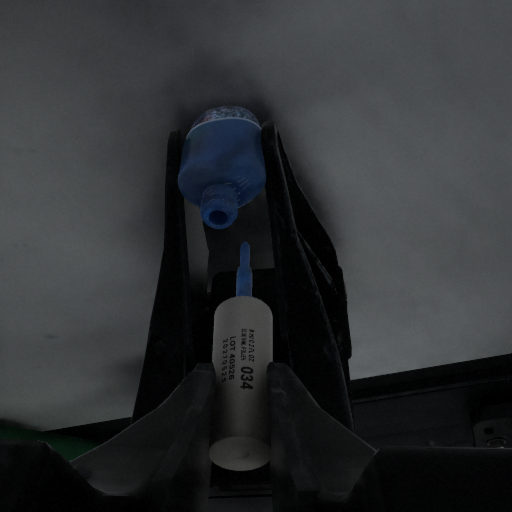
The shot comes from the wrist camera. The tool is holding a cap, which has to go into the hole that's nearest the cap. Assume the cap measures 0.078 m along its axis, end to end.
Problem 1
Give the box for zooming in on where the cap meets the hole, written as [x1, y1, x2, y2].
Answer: [150, 170, 310, 330]
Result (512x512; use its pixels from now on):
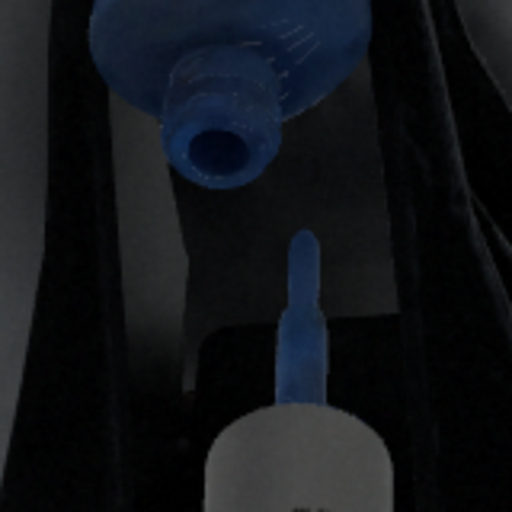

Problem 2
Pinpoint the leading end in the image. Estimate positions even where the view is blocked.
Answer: (304, 234)

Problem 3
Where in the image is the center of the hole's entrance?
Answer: (218, 153)

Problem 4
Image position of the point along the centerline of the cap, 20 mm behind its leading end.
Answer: (301, 362)

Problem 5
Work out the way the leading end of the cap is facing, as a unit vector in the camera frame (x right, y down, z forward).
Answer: [0.00, -0.63, 0.77]

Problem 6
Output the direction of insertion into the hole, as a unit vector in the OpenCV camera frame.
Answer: [0.01, -0.73, 0.68]

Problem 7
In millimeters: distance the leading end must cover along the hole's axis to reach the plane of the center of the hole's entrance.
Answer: 6 mm

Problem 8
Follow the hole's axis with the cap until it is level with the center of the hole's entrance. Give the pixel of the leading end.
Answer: (305, 195)

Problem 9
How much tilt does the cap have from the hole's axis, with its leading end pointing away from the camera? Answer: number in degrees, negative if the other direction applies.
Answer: +8

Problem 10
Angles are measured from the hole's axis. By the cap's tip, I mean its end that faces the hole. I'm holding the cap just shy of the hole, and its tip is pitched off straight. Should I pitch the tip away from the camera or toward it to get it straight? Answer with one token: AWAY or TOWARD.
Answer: TOWARD

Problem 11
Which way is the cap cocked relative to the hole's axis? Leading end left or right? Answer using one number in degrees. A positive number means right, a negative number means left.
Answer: 0

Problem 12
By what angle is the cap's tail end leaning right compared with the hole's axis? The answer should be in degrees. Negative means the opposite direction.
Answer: 0

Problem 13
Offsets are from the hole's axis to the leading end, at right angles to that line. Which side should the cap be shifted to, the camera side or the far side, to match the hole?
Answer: The camera side, 6 mm.

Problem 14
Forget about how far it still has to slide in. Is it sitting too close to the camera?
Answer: No
